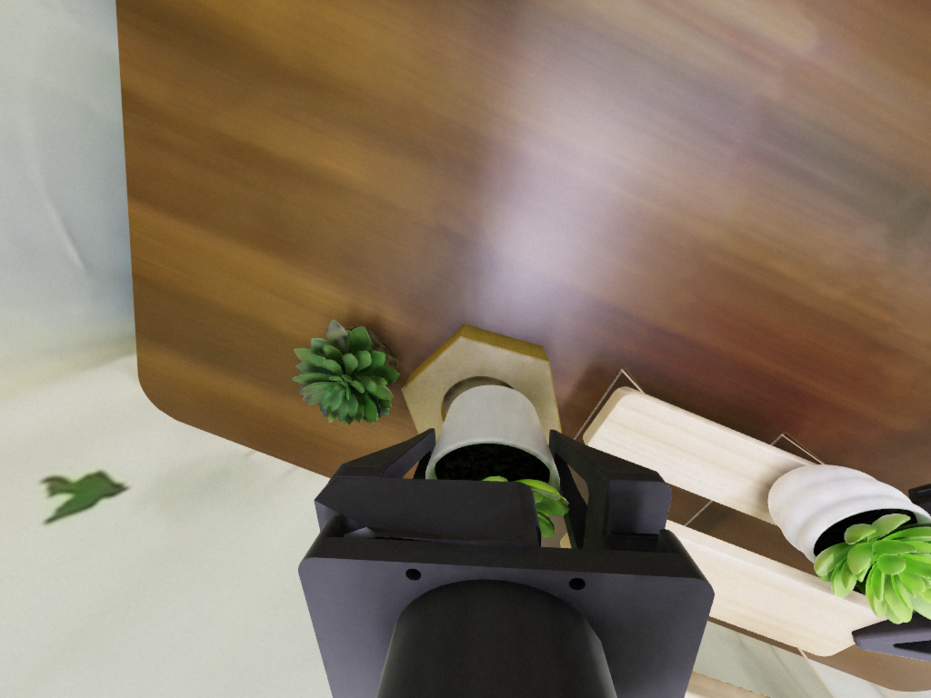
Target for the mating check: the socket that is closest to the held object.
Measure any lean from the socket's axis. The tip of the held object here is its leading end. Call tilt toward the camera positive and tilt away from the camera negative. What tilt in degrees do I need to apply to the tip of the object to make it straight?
-8°

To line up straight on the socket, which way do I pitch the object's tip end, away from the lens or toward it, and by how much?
Away from the lens, 8°

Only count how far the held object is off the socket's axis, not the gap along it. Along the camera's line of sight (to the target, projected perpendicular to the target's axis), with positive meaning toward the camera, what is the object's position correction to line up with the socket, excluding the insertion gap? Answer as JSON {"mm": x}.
{"mm": -17.6}

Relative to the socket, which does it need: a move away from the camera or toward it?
away

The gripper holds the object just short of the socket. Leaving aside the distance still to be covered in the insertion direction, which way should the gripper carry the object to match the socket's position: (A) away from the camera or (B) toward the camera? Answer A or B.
A

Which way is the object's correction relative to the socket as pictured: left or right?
Left

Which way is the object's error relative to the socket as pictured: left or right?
Right

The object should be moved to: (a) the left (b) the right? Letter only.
a
